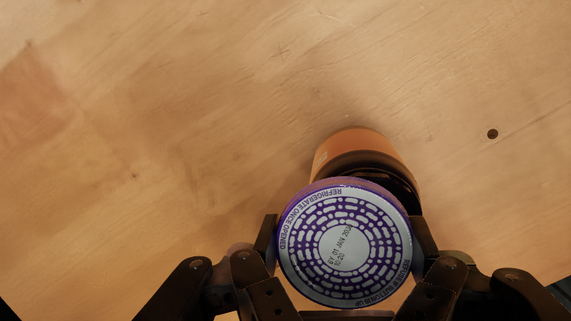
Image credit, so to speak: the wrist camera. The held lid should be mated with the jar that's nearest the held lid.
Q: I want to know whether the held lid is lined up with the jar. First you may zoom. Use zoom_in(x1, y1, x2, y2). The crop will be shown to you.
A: zoom_in(210, 71, 460, 321)
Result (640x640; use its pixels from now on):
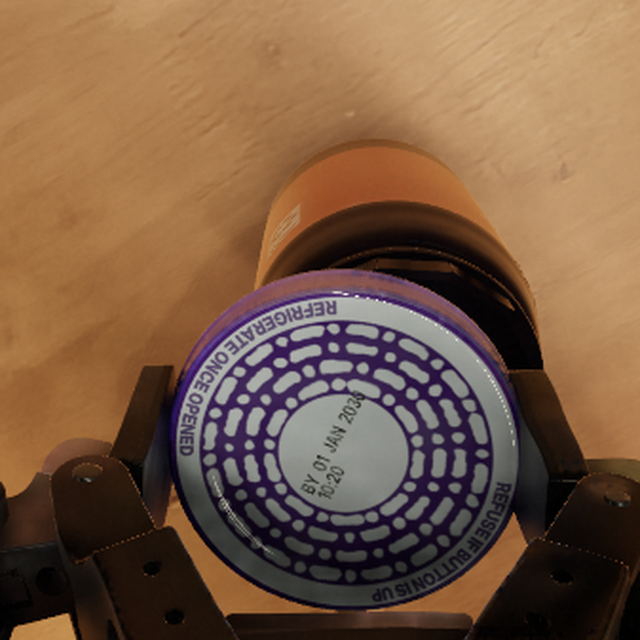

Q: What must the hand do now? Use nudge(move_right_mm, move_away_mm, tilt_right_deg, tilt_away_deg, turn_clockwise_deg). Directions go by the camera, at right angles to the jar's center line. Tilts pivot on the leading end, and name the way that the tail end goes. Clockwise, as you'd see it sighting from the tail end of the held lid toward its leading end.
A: nudge(13.3, 5.0, 0, 1, 0)

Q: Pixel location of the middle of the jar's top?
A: (403, 397)

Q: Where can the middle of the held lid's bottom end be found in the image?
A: (341, 434)

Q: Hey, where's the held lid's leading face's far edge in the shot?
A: (363, 586)

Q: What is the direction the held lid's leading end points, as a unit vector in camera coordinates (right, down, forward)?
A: [0.13, -0.25, 0.96]

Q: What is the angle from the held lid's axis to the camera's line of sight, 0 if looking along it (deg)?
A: 26

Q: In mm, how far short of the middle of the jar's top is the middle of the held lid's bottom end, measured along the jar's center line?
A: 23.7 mm

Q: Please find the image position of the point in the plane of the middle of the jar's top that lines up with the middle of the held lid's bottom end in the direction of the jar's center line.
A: (338, 382)

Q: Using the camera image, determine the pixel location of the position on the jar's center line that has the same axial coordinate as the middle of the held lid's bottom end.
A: (414, 451)
